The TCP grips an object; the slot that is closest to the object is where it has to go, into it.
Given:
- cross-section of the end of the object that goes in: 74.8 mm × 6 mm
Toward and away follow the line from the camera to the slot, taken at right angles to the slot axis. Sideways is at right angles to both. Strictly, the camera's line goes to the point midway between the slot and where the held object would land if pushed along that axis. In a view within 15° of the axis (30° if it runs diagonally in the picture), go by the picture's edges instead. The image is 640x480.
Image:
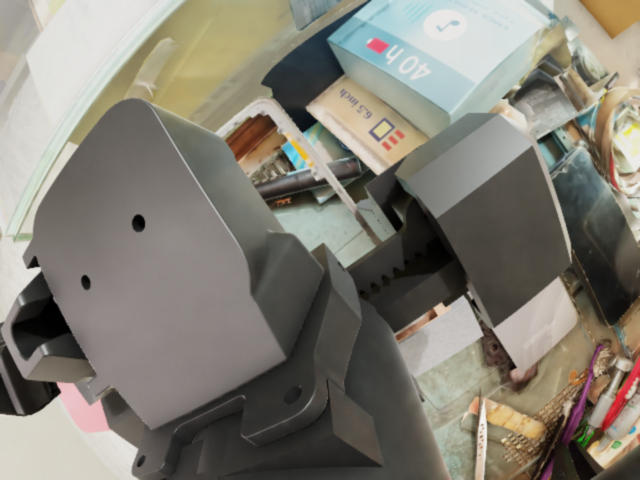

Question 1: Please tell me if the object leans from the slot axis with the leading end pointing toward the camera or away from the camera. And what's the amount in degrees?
4 degrees toward
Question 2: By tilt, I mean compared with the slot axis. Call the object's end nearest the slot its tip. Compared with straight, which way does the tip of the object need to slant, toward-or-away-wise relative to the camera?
Away from the camera
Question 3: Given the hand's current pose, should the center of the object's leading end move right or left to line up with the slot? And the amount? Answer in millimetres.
0.5 mm right
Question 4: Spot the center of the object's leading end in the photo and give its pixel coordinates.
[382, 340]
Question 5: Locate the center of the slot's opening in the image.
[384, 342]
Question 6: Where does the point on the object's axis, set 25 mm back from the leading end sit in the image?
[362, 317]
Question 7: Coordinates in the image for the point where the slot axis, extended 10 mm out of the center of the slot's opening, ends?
[377, 333]
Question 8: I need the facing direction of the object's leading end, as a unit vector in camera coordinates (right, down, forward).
[0.60, 0.73, 0.34]
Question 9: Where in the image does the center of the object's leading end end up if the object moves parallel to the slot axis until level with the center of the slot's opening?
[383, 342]
